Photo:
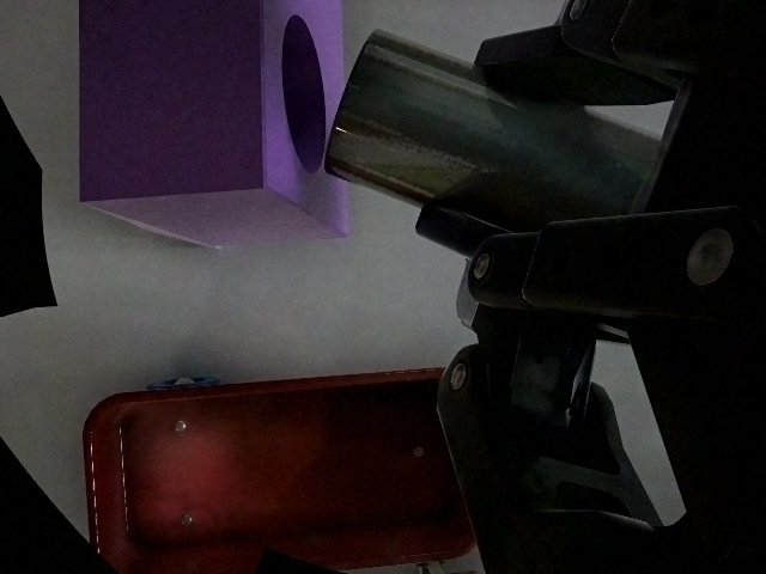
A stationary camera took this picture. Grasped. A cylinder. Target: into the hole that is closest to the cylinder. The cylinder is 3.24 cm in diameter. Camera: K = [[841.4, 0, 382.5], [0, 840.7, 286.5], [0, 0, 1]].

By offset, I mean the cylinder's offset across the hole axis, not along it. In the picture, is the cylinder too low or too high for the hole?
It's too low in the picture.

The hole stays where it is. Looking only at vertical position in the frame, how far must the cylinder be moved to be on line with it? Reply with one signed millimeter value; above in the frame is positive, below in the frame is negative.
+2.0 mm

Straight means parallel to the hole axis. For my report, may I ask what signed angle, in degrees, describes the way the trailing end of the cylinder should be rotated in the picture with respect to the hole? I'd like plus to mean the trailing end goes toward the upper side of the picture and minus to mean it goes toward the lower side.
+25°

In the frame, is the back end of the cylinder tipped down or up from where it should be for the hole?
down

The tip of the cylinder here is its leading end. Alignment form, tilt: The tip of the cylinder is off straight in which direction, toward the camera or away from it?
The tip is off straight by 4° toward the camera.

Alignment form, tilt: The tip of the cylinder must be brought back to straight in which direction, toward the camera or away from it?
The tip must be brought back 4° away from the camera.

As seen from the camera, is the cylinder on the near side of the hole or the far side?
near

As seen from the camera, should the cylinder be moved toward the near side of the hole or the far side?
far

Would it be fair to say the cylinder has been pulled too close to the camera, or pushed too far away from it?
pulled
